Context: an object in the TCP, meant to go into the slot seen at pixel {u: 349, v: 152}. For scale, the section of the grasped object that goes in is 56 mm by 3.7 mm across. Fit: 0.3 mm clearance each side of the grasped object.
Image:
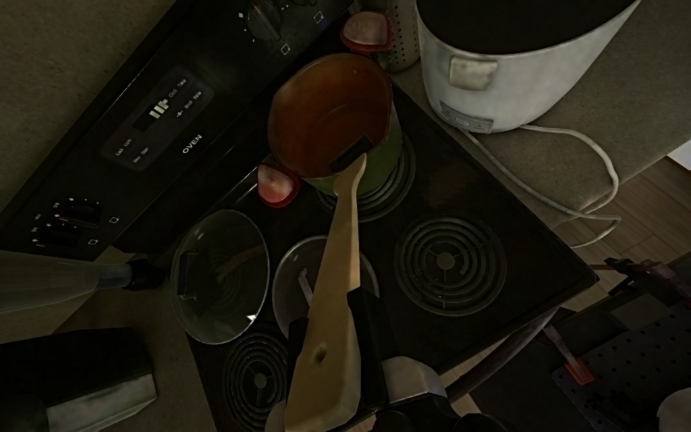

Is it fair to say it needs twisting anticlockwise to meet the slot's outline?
No
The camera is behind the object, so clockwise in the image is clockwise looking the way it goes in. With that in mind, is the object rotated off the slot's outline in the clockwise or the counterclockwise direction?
It's rotated off in the counterclockwise direction.
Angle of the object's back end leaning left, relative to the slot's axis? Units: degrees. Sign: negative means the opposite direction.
-1.1
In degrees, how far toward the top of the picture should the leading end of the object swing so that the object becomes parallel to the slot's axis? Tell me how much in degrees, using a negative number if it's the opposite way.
-1.2
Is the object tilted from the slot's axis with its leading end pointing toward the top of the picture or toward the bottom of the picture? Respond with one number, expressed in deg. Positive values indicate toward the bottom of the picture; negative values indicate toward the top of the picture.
-1.2
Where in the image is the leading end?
(350, 165)
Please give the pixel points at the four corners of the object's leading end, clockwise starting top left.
(338, 175), (362, 153), (363, 154), (339, 176)
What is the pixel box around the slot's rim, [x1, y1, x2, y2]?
[336, 140, 362, 163]
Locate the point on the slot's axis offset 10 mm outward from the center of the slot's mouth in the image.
(348, 152)
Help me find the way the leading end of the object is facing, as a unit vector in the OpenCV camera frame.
[0.05, -0.44, 0.90]
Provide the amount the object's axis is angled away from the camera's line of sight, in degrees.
13.8 degrees
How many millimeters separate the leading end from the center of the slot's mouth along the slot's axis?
Hard to tell from nearly end-on: about 54 to 97 mm. A side view would settle it.
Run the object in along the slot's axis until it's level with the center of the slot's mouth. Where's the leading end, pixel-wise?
(353, 154)
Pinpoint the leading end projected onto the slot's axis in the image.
(345, 162)
